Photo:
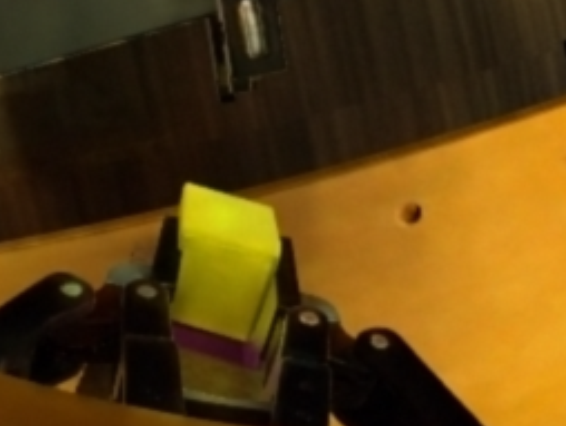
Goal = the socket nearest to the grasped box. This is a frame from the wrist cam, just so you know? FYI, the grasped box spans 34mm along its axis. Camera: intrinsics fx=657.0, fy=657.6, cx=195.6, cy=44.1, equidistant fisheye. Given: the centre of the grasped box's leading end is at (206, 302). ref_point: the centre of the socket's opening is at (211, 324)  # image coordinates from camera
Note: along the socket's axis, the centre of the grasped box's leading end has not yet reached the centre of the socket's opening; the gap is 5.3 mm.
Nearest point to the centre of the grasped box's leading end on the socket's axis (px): (214, 312)
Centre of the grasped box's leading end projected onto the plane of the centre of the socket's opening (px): (202, 314)
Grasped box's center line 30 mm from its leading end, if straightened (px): (226, 229)
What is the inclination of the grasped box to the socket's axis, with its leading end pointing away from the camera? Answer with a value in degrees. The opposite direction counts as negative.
0
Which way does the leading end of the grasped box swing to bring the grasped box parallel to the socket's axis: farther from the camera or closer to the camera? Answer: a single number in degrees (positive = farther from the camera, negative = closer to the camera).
0
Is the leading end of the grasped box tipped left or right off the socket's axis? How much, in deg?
0 deg
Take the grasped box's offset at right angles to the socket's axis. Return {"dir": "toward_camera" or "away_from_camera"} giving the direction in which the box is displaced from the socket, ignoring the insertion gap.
{"dir": "away_from_camera"}
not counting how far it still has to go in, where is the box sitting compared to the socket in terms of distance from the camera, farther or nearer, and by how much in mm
farther, 3.6 mm
